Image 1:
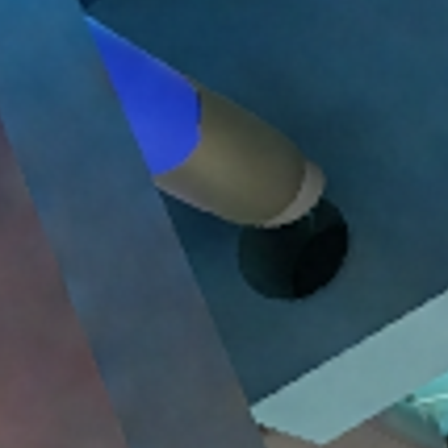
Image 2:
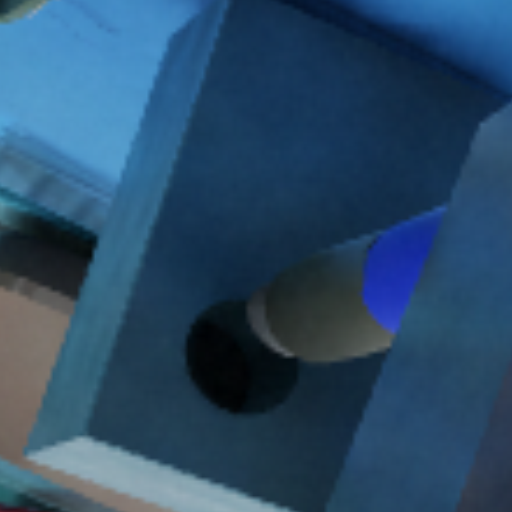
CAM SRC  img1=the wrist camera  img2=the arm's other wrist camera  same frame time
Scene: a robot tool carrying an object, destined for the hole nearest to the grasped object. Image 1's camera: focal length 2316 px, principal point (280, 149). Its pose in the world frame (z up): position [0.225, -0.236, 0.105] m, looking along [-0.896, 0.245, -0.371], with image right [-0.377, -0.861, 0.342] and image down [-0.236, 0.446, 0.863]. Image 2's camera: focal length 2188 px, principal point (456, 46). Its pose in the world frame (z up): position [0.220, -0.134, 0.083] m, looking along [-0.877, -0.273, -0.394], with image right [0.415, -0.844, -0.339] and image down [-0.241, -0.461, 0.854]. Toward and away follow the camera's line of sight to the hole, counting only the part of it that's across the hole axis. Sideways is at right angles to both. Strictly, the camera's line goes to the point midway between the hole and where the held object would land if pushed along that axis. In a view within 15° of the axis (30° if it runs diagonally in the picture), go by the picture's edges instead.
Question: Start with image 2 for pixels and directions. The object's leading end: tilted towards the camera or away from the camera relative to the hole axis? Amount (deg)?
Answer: 0.7 degrees away
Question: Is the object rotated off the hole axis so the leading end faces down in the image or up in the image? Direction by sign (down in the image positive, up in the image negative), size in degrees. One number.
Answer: -0.9
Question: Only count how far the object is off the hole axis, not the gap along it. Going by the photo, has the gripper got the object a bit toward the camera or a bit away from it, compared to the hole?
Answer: A bit away from the camera, 4.0 mm.
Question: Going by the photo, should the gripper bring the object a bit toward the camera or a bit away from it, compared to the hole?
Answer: A bit toward the camera, 4.0 mm.
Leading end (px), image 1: (281, 191)
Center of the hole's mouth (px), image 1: (292, 245)
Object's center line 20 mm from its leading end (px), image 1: (190, 141)
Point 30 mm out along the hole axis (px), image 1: (148, 169)
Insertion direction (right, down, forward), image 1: [0.38, 0.24, 0.90]
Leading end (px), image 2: (290, 320)
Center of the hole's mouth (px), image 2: (243, 356)
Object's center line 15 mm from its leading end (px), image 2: (353, 299)
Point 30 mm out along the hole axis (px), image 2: (374, 309)
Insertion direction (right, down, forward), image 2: [-0.41, 0.24, 0.88]
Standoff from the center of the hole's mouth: 3.2 mm
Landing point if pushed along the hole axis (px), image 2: (277, 325)
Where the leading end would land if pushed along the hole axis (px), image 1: (295, 199)
